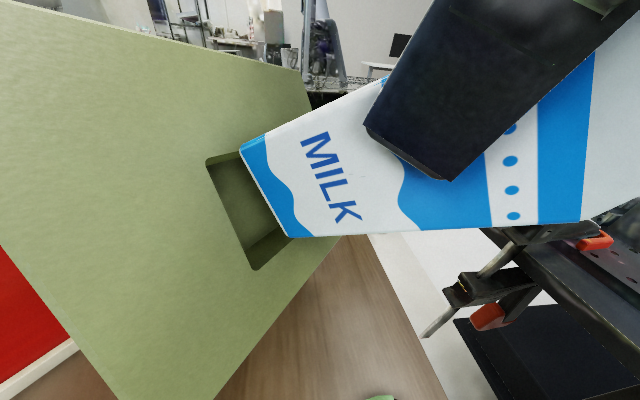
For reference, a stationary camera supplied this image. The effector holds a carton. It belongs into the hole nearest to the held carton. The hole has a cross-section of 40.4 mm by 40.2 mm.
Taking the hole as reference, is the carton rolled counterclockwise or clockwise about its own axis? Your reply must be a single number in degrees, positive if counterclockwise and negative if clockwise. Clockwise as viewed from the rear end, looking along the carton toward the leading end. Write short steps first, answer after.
Across its leading end, its midline runs from (267,133) to (306,212)
Matched to the hole, that would run from (272,132) to (303,215)
So it's rolled about 10° counterclockwise
Final answer: +10
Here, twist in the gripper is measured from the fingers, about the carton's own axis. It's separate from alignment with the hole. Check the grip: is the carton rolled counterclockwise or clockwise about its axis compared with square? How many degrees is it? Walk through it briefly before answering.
Across its leading end, its midline runs from (267,133) to (306,212)
Square in the fingers, that would run from (269,132) to (305,213)
So it's rolled about 4° counterclockwise
Final answer: Counterclockwise, 4°
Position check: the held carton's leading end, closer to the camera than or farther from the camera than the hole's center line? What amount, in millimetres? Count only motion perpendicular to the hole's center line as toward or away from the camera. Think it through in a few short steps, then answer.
Leading end at (288,176), hole at (271,197)
Gap along the axis ≈ 1.7 mm
Pushed straight in, it lands at (285,176)
Its miss has a component of 19.0 px farther from the camera
Scale that way ≈ 1.7 px/mm
Offset = 19.0 / 1.7 = 11.2 mm
Final answer: Farther, 11.2 mm
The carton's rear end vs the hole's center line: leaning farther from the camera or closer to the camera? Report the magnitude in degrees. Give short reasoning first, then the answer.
Leading end at (288,176)
50 mm back along its center line: (414,141)
If it were straight, that would be at (413,140)
The difference has a component of 0.3 px farther from the camera
At about 0.49 px/mm, that's 0.3 / 0.49 = 0.6 mm
Its rear end leans asin(0.6 / 50) = 1° that way, so its leading end points closer to the camera
Final answer: Farther, 1°
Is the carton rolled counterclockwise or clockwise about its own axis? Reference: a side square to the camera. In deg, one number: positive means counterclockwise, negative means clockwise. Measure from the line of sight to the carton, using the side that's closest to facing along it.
+16
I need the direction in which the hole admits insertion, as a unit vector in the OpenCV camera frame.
[-0.82, 0.14, 0.56]
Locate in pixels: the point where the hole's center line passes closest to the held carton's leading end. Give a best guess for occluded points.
(274,196)
